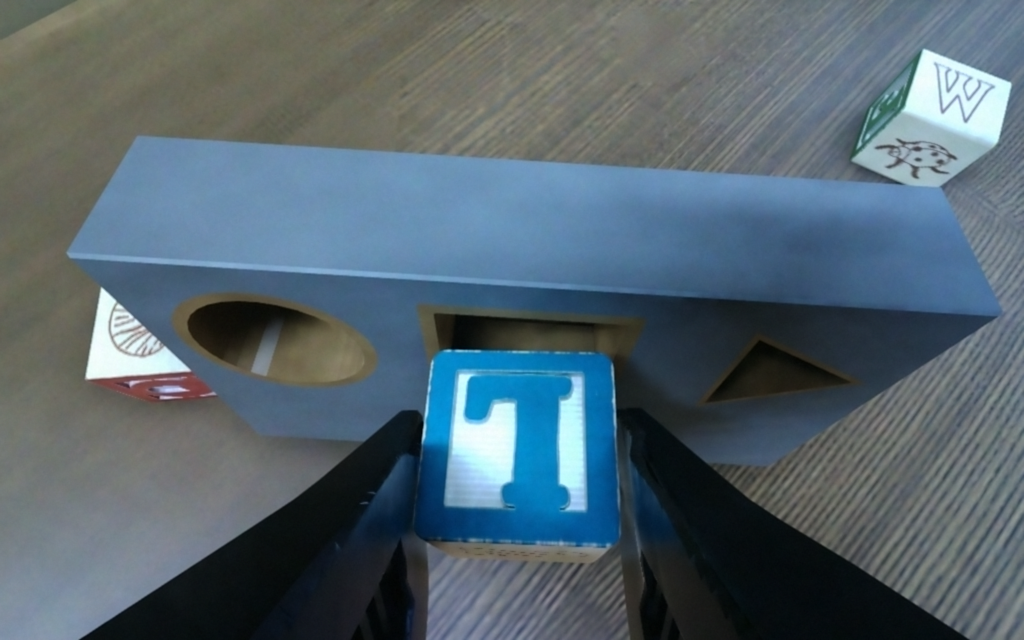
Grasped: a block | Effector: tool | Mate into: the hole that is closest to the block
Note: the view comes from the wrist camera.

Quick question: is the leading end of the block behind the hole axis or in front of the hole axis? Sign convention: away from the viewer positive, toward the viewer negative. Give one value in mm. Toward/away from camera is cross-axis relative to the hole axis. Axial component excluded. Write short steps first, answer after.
Leading end at (524, 382), hole at (525, 362)
Gap along the axis ≈ 2.2 mm
Pushed straight in, it lands at (524, 372)
Its miss has a component of 9.7 px away from the viewer
Scale that way ≈ 2.33 px/mm
Offset = 9.7 / 2.33 = 4.2 mm
Answer: 4.2
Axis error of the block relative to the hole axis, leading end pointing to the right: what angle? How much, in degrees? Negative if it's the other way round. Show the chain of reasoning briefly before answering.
Leading end at (524, 382)
30 mm back along its center line: (518, 551)
If it were straight, that would be at (516, 550)
The difference has a component of 2.0 px to the right
At about 6.07 px/mm, that's 2.0 / 6.07 = 0.3 mm
Its back end leans asin(0.3 / 30) = 1° that way, so its leading end points to the left
Answer: -1
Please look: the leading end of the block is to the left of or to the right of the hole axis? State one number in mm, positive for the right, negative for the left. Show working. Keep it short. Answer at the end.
Leading end at (524, 382), hole at (525, 362)
Gap along the axis ≈ 2.2 mm
Pushed straight in, it lands at (524, 372)
Its miss has a component of 0.4 px to the left
Scale that way ≈ 5.23 px/mm
Offset = 0.4 / 5.23 = 0.1 mm
Answer: -0.1
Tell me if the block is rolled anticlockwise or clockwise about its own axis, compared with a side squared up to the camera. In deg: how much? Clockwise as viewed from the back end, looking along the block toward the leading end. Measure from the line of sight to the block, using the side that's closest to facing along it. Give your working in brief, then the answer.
Across its leading end, its midline runs from (447, 380) to (602, 384)
Square to the camera, that would run from (447, 379) to (601, 385)
So it's rolled about 2° anticlockwise
Answer: anticlockwise, 2°
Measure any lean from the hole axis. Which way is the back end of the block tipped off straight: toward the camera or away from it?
The back end is tipped away from the camera.
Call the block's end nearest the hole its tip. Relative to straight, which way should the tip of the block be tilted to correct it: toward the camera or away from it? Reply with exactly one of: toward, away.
away
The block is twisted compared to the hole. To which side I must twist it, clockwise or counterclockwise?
Clockwise
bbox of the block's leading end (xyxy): [434, 348, 611, 409]
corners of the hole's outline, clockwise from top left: (433, 312), (628, 325), (595, 400), (446, 391)
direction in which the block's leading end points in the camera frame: [0.04, -0.88, 0.47]
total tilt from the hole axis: 3°
